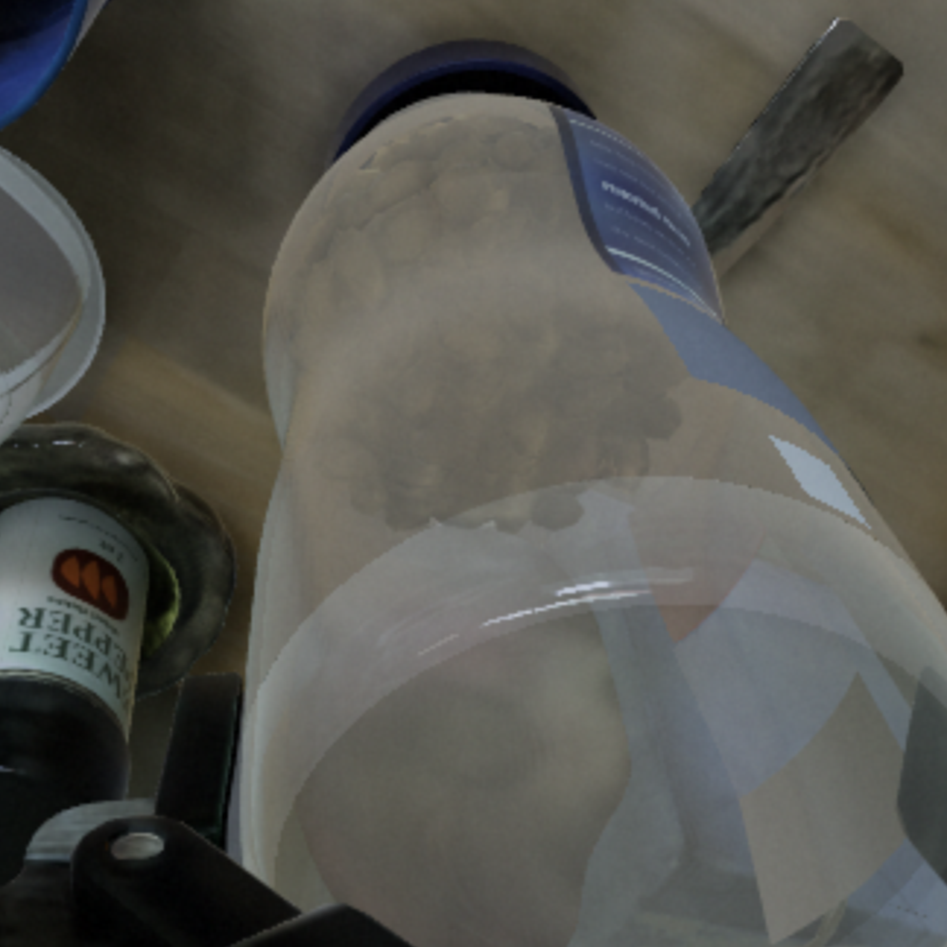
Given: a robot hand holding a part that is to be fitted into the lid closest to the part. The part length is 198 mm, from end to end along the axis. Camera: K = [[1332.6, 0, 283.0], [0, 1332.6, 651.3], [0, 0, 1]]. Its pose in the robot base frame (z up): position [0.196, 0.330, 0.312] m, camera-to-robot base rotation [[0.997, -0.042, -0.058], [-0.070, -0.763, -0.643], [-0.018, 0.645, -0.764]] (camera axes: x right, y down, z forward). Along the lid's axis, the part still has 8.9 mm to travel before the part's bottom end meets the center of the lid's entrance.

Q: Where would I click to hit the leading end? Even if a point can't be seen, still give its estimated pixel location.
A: (458, 236)

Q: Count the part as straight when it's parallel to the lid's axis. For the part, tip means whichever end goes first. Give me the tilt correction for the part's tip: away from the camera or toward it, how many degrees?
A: Toward the camera, 2.8°

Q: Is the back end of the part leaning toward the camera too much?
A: Yes

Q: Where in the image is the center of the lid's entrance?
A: (468, 213)

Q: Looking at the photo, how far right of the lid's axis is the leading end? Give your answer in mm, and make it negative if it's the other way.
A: -3

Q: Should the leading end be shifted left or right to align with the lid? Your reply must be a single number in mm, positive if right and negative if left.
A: 3

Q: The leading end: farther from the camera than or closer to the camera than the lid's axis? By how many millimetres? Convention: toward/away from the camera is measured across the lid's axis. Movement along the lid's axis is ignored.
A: farther, 1 mm

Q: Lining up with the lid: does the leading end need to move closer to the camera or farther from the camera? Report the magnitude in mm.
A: closer, 1 mm

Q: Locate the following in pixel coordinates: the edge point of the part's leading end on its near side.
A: (428, 98)

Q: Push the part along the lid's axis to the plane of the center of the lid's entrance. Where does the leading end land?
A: (455, 220)

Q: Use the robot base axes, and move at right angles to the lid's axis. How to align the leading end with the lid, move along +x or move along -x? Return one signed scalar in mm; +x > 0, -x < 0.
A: 3

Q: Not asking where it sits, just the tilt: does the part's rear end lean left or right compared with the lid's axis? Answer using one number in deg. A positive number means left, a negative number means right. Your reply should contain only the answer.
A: -0.7

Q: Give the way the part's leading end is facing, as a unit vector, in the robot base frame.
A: [0.00, -0.05, -1.00]

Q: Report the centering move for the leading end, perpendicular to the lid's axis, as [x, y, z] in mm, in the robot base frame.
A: [3.0, 1.5, 0.0]

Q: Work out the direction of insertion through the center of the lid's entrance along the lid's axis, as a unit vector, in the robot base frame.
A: [0.00, 0.00, -1.00]

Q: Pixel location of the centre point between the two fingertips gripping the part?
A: (562, 707)
